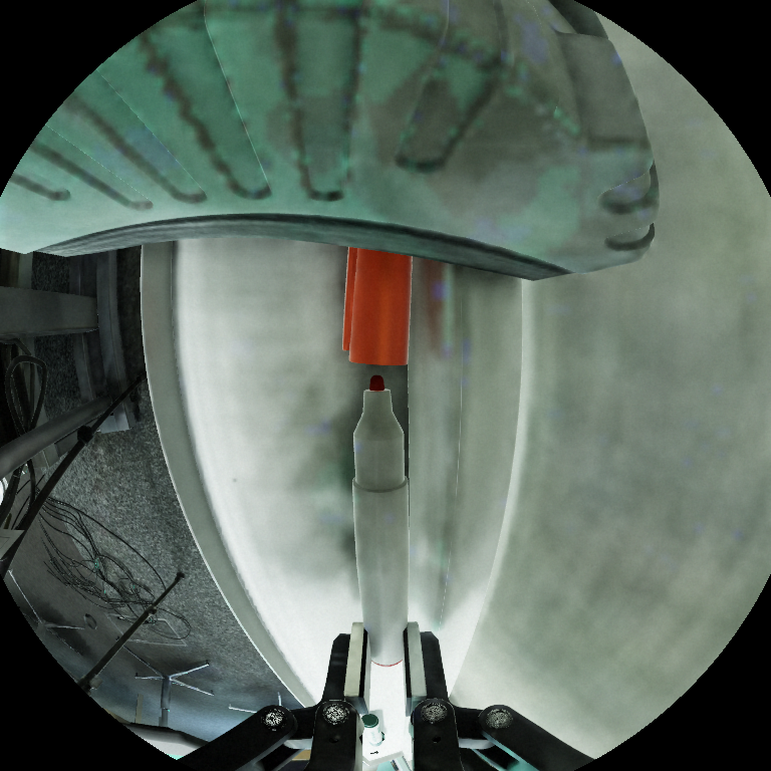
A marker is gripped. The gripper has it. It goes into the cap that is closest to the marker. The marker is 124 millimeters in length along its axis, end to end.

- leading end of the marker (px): (376, 375)
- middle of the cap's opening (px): (378, 362)
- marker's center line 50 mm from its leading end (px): (381, 536)
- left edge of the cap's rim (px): (352, 360)
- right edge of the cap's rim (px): (404, 363)
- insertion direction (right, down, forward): [0.06, -0.98, -0.16]
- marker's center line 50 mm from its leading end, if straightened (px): (369, 530)

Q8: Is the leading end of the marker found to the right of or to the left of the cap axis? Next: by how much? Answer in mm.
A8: left, 0.2 mm

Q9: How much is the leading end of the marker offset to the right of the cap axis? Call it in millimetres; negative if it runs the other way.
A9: -0.2

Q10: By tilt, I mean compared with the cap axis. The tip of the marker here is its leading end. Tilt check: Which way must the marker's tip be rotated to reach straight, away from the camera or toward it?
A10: The tip must be rotated 4° toward the camera.

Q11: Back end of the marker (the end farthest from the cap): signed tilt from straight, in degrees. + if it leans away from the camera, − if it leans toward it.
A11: -4°

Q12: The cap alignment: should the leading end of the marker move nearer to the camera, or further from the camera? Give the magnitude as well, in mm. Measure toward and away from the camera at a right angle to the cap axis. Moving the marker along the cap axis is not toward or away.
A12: Unclear from this view: somewhere between 6.0 mm nearer and 8.0 mm further. I'd look again from closer, or from another side.
